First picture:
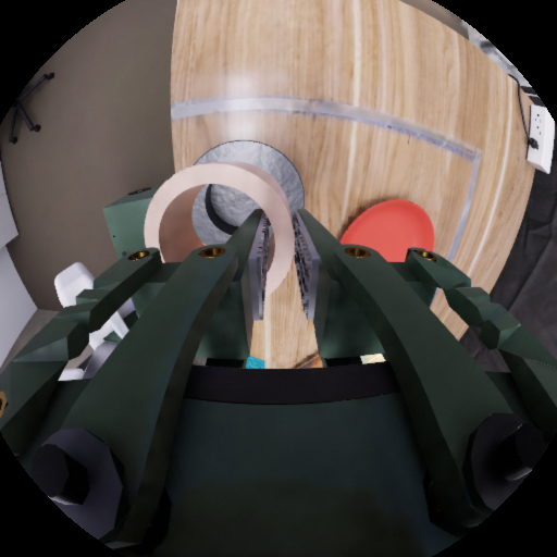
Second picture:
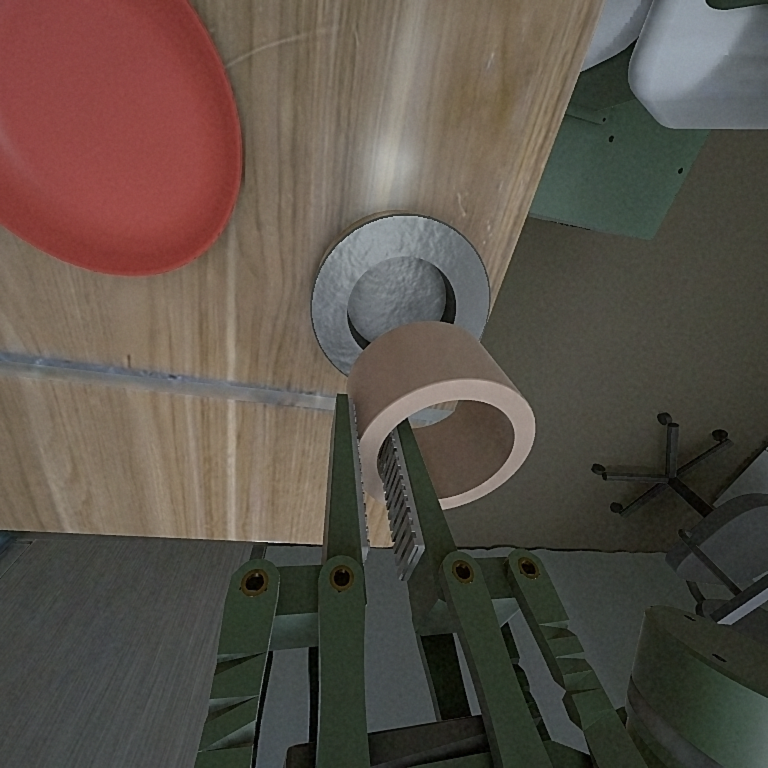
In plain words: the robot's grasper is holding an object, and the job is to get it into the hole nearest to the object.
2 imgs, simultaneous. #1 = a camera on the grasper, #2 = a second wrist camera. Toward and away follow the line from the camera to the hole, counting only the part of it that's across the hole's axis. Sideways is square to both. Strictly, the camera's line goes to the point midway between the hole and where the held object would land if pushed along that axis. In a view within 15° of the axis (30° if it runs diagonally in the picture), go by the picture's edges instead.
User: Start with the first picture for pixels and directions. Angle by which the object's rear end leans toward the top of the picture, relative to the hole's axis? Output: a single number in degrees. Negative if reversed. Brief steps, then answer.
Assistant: Leading end at [232, 218]
30 mm back along its center line: [222, 232]
If it were straight, that would be at [226, 236]
The difference has a component of 3.9 px toward the top of the picture
At about 1.61 px/mm, that's 3.9 / 1.61 = 2.4 mm
Its rear end leans asin(2.4 / 30) = 5° that way, so its leading end points toward the bottom of the picture
Answer: 5

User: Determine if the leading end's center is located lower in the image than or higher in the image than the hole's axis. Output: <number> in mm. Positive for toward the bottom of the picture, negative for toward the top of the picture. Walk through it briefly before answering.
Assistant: Leading end at [232, 218], hole at [242, 202]
Gap along the axis ≈ 86.0 mm
Pushed straight in, it lands at [242, 191]
Its miss has a component of 11.4 px toward the top of the picture
Scale that way ≈ 0.9 px/mm
Offset = 11.4 / 0.9 = 12.7 mm
Answer: -12.7
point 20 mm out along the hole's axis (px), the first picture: [240, 208]
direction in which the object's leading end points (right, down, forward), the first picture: [0.00, -0.51, 0.86]
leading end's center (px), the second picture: [418, 387]
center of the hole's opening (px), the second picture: [402, 314]
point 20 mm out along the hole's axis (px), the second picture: [406, 323]
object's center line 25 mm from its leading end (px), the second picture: [431, 417]
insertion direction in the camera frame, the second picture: [-0.10, -0.50, 0.86]
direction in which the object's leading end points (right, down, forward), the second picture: [-0.15, -0.57, 0.81]
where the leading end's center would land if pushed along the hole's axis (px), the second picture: [397, 330]

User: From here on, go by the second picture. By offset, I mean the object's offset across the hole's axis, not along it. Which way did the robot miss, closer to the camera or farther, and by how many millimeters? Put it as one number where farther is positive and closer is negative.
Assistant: +10.2 mm

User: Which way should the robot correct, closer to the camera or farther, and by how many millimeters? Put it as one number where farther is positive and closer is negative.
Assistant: -10.2 mm
